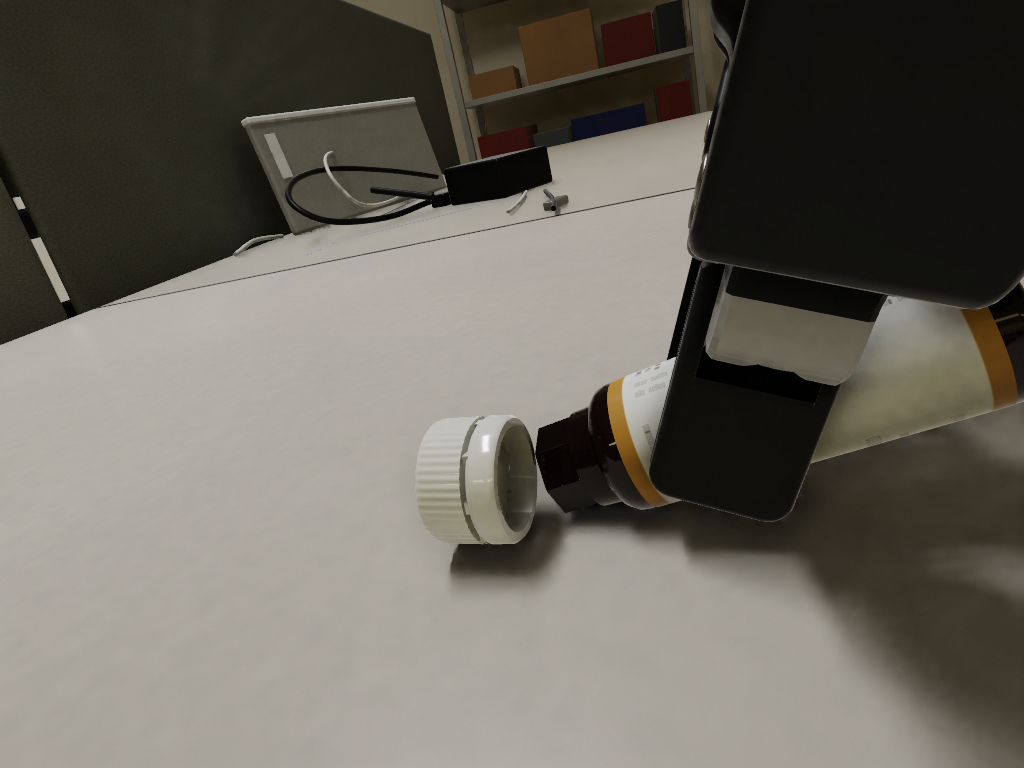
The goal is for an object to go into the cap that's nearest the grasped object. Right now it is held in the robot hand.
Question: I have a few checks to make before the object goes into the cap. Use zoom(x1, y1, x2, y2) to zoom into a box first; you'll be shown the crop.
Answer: zoom(480, 330, 760, 610)
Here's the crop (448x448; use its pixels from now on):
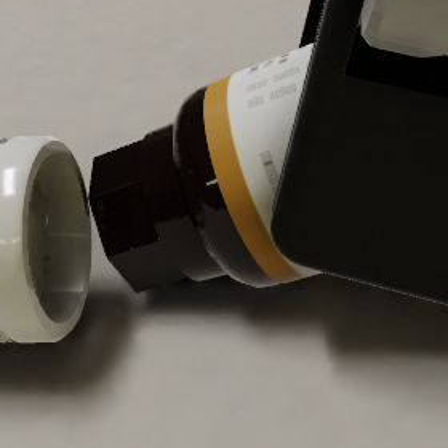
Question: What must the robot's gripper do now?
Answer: Swing the object's rear end 15° down in the image and 7° away from the camera, pivoting on its leading end. Shift the object 1.5 mm down in the image and 13.0 mm towards the camera. Then push it straight in.
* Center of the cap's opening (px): (59, 237)
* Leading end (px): (125, 222)
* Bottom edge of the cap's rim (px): (62, 324)
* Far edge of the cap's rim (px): (88, 236)
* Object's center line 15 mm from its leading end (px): (239, 184)
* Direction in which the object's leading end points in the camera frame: [-0.84, 0.35, 0.42]
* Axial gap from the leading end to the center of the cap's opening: 3.6 mm
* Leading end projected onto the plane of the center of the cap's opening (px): (97, 223)
